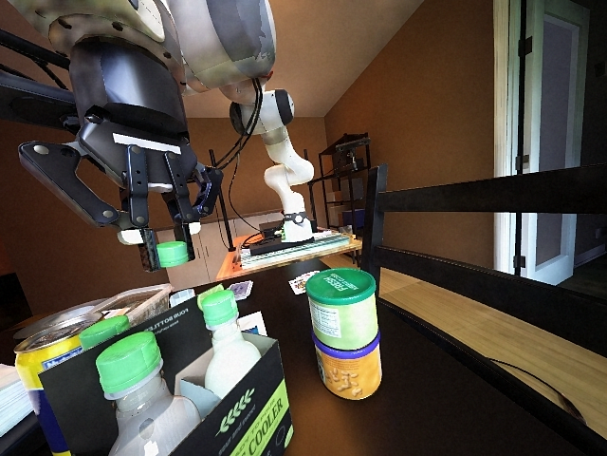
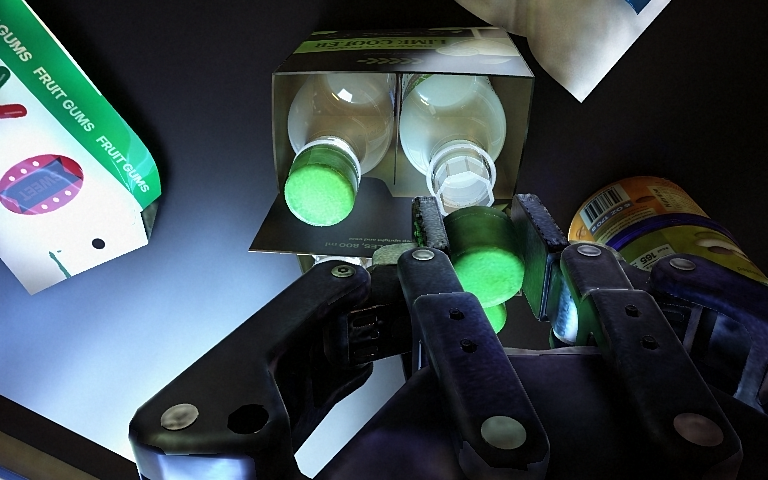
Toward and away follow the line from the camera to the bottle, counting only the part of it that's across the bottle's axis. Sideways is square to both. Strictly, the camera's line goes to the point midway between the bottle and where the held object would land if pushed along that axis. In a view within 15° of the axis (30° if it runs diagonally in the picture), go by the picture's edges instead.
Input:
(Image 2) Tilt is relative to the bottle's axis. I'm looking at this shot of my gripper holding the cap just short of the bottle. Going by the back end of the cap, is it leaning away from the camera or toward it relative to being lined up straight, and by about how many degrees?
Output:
Away from the camera, 9.8°

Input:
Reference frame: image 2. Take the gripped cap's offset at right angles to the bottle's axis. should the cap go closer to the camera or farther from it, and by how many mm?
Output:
farther from the camera, 2.1 mm

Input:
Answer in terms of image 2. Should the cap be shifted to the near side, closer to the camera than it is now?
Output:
No
